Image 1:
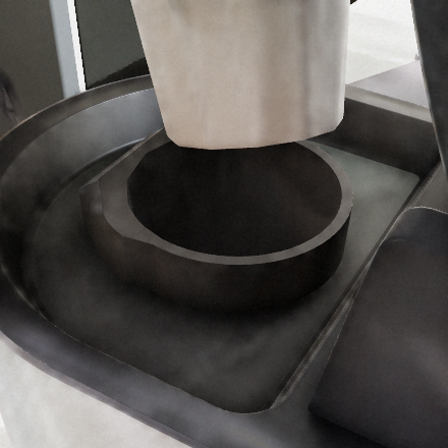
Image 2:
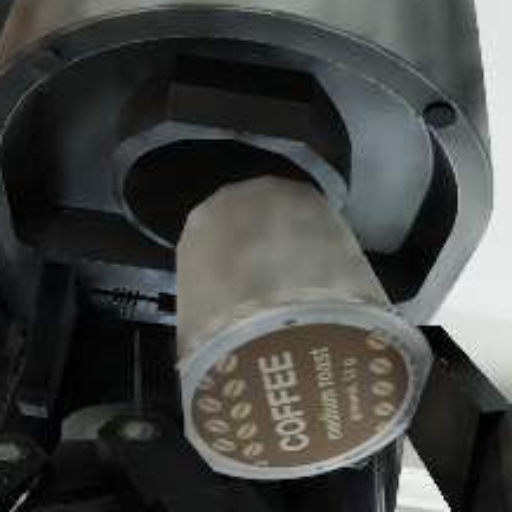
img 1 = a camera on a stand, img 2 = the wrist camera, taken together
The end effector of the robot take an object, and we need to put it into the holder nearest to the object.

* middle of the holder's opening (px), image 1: (234, 187)
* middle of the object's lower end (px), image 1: (255, 131)
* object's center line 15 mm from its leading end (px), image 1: (248, 57)
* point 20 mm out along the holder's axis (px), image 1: (237, 101)
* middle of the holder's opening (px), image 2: (225, 202)
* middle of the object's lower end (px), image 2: (261, 241)
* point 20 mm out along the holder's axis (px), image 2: (214, 279)
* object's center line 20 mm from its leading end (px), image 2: (278, 307)
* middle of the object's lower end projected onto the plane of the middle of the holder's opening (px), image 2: (264, 207)
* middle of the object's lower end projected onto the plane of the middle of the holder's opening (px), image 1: (253, 167)
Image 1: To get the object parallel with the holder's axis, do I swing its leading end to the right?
no
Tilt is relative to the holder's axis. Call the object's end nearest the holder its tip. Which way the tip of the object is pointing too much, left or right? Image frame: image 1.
It points too much to the right.
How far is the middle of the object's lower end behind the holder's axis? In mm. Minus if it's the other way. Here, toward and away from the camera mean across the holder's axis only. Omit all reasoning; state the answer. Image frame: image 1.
8.0
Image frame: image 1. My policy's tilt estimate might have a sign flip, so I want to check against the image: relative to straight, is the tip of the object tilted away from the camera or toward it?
The tip is tilted toward the camera.
